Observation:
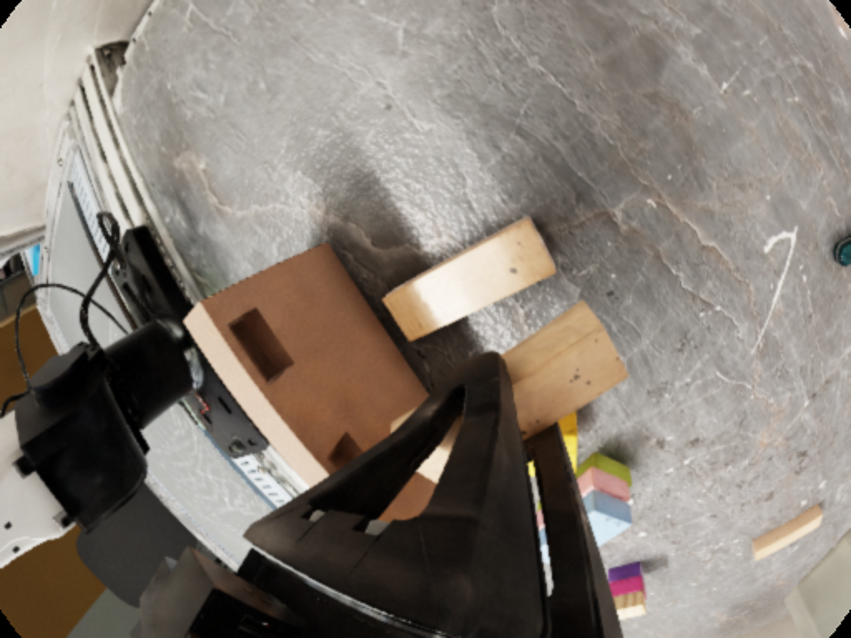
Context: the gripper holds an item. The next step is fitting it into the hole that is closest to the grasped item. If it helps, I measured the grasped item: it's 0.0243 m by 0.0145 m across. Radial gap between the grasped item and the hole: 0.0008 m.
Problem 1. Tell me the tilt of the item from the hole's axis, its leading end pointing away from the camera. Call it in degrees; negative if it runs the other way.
-3

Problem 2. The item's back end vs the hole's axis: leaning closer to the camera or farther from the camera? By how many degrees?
3° farther

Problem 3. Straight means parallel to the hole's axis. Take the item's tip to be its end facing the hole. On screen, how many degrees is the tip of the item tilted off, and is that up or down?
11°, down

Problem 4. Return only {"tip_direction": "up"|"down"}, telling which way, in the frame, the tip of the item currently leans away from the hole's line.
{"tip_direction": "down"}

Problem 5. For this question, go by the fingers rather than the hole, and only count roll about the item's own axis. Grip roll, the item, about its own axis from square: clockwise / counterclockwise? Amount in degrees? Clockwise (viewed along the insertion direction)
7° counterclockwise

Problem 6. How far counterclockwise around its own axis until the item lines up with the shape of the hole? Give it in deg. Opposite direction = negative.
-16

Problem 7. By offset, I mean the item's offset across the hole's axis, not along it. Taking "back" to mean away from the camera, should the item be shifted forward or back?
forward

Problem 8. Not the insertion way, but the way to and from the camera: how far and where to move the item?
1.6 mm closer to the camera

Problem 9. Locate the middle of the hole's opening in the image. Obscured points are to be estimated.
(356, 467)

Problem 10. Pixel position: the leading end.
(413, 453)

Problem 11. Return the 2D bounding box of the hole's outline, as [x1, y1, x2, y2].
[327, 430, 383, 503]

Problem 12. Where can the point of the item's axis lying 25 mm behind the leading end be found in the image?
(472, 422)

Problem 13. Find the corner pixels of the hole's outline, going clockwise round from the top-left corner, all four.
(346, 430), (383, 474), (368, 503), (327, 457)

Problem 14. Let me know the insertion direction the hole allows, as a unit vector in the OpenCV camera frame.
[-0.80, 0.40, 0.44]

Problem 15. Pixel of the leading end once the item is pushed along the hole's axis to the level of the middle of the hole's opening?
(359, 466)
